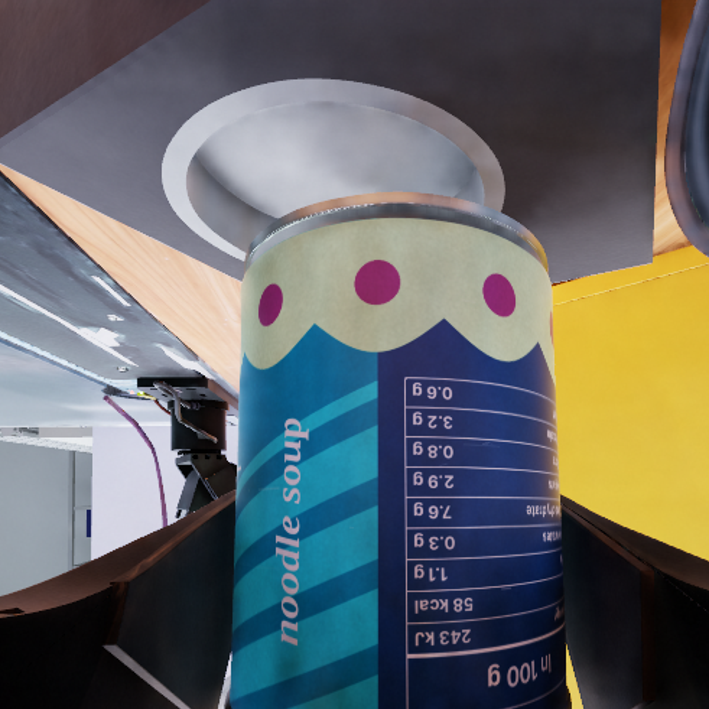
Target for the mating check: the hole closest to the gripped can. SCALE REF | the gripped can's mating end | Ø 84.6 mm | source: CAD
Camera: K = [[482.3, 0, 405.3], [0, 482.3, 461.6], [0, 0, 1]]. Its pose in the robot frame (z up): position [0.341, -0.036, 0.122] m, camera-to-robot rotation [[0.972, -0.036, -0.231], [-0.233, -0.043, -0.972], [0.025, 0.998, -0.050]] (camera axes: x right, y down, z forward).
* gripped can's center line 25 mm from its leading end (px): (397, 371)
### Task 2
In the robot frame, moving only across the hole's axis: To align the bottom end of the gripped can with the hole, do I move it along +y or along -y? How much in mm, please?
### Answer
2.1 mm -y
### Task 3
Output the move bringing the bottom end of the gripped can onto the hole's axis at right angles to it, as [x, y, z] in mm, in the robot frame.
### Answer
[-17.5, -2.1, 0.0]
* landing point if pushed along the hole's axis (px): (394, 200)
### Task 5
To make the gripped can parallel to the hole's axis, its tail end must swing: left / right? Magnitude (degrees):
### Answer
1° right
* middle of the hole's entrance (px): (340, 214)
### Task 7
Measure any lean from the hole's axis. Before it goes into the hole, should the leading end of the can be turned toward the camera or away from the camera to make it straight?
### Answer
toward
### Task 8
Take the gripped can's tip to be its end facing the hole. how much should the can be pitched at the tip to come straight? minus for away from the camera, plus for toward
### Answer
+3°
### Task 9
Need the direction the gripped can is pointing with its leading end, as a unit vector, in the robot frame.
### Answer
[0.01, -0.06, -1.00]
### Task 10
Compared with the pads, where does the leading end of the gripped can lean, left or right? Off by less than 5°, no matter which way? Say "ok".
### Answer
ok
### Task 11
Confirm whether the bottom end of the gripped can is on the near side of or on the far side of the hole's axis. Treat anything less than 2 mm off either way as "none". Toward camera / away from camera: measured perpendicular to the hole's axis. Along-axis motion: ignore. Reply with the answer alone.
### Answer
near side
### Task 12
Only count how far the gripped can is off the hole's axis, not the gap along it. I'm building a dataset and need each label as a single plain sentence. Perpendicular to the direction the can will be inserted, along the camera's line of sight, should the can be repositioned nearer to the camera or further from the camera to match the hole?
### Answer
It should be repositioned further from the camera.
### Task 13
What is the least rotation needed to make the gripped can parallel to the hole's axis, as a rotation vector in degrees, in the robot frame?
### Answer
[3, 0, 0]
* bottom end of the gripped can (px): (396, 286)
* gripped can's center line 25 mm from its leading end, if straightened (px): (398, 372)
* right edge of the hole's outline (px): (480, 216)
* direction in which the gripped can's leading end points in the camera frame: [0.00, -0.99, 0.10]
